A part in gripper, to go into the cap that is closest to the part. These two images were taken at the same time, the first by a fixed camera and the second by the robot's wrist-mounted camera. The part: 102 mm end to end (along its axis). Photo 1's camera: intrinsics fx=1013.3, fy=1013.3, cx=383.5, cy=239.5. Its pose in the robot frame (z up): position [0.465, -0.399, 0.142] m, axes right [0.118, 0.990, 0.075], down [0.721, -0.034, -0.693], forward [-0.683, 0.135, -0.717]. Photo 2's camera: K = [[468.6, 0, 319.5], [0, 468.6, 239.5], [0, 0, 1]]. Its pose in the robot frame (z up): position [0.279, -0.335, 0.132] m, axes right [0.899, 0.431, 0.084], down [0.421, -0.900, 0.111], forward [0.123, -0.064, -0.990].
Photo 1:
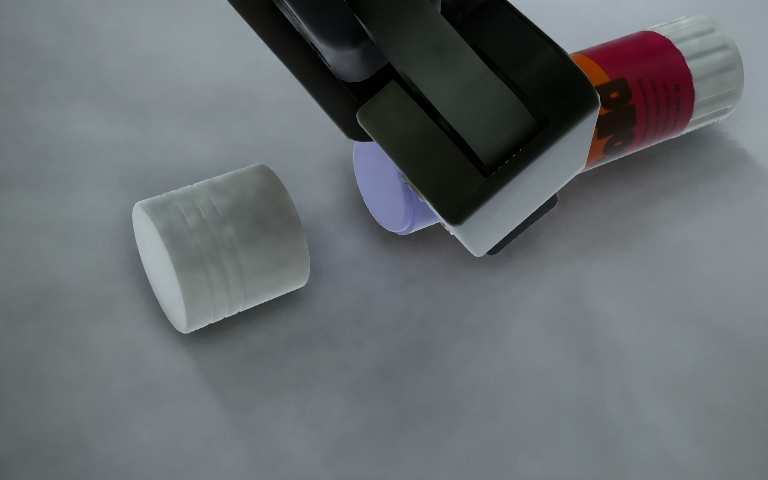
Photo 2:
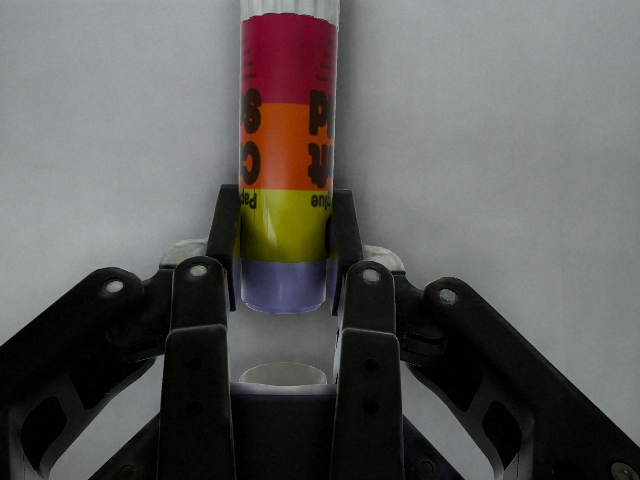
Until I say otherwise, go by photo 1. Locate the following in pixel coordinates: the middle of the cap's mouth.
[278, 225]
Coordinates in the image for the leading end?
[377, 183]
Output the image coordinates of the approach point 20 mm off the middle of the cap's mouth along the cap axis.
[356, 197]
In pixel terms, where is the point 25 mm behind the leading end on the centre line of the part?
[467, 151]
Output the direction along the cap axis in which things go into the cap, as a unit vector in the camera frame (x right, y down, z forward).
[-0.85, 0.33, -0.41]
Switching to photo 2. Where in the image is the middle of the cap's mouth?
[283, 378]
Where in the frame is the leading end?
[283, 304]
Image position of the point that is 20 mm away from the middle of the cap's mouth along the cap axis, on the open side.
[283, 319]
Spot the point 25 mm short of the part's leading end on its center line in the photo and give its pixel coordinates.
[285, 226]
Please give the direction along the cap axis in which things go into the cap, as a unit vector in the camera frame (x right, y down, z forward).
[-0.02, 0.99, 0.11]
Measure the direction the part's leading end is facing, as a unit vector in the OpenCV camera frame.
[-0.03, 0.99, 0.12]
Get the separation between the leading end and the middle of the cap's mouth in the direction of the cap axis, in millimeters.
25.6
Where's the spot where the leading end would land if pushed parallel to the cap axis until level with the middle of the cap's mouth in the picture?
[282, 380]
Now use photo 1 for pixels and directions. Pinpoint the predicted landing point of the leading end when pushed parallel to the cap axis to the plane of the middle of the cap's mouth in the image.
[278, 218]
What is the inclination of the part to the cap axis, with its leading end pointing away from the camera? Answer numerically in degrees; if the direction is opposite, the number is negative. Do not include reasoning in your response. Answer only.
0.8
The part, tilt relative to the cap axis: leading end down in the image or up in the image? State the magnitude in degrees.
0.3 degrees up
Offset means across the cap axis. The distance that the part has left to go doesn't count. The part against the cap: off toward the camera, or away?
toward the camera
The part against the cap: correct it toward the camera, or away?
away
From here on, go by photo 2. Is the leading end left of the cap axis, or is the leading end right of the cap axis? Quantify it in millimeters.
0.1 mm left
